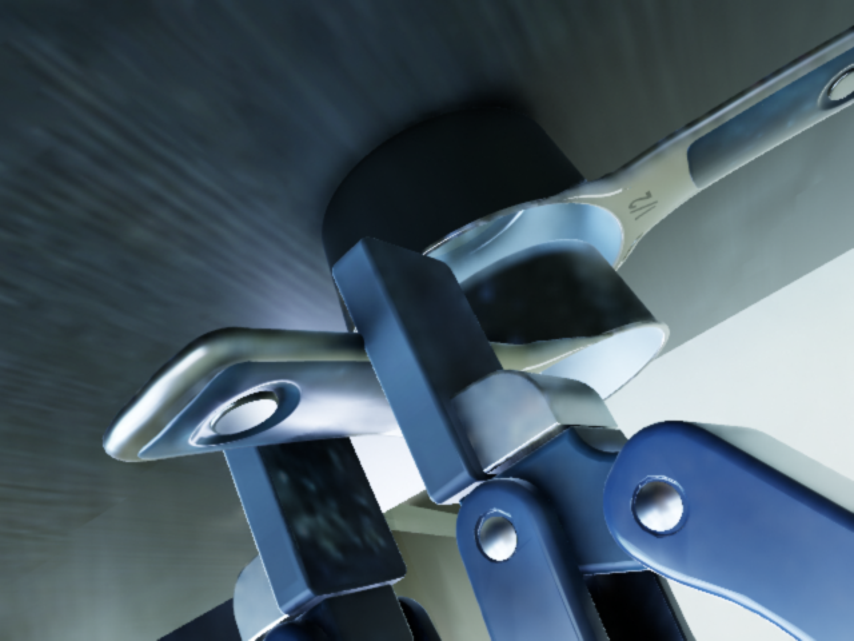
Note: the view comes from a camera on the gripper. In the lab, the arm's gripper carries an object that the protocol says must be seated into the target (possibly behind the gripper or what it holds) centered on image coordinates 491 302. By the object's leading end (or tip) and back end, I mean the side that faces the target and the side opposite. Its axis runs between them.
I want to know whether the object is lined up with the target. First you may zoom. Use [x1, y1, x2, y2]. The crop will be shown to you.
[220, 60, 750, 590]
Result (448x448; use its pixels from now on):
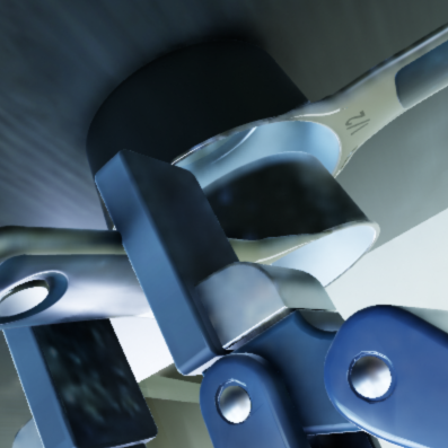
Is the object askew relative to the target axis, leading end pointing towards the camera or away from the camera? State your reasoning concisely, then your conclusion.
If it were straight, the object would be seen about 66° from end-on
It's seen about 69° from end-on
Its back end leans 69 - 66 = 3° away from the camera, so its leading end points towards the camera
=> towards
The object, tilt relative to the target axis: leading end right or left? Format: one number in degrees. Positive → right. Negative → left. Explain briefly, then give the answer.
Leading end at (233, 211)
10 mm back along its center line: (251, 241)
If it were straight, that would be at (249, 241)
The difference has a component of 2.3 px right
At about 3.72 px/mm, that's 2.3 / 3.72 = 0.6 mm
Its back end leans asin(0.6 / 10) = 3° that way, so its leading end points left
=> -3
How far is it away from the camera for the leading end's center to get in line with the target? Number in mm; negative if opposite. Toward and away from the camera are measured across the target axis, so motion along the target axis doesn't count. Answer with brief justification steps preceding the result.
Leading end at (233, 211), target at (229, 205)
Gap along the axis ≈ 4.8 mm
Pushed straight in, it lands at (225, 197)
Its miss has a component of 8.1 px towards the camera
Scale that way ≈ 1.52 px/mm
Offset = 8.1 / 1.52 = 5.3 mm
=> 5.3
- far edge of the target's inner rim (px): (250, 244)
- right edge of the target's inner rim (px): (339, 146)
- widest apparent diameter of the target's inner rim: 245 px
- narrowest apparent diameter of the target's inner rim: 105 px
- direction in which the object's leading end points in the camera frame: [-0.46, -0.80, 0.39]
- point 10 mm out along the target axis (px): (245, 233)
